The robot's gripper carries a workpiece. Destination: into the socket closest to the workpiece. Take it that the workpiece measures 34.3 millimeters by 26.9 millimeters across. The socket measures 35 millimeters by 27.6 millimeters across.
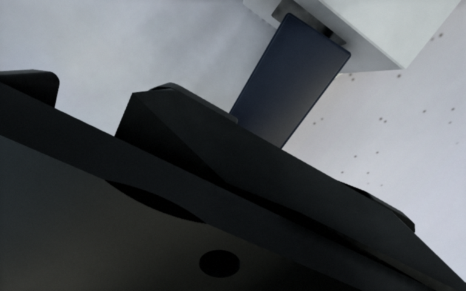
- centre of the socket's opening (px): x=305, y=28
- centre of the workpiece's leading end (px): x=313, y=37
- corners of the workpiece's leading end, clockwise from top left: x=288, y=9, x=354, y=53, x=332, y=58, x=281, y=24
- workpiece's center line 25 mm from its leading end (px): x=283, y=83
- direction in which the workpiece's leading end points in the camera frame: [0.50, -0.79, -0.36]
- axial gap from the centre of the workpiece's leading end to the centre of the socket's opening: 2 mm
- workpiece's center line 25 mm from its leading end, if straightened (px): x=284, y=83
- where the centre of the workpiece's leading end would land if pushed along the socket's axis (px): x=316, y=32

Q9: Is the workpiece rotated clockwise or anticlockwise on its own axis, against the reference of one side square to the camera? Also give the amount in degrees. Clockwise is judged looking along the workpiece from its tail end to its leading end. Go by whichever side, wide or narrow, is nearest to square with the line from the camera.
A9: 7° clockwise

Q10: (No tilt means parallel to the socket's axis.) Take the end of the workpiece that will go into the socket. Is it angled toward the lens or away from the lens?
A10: Toward the lens

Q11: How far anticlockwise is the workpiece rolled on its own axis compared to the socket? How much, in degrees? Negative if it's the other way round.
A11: 8

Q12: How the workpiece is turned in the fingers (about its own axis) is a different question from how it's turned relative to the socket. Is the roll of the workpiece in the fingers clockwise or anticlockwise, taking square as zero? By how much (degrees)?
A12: 8° anticlockwise
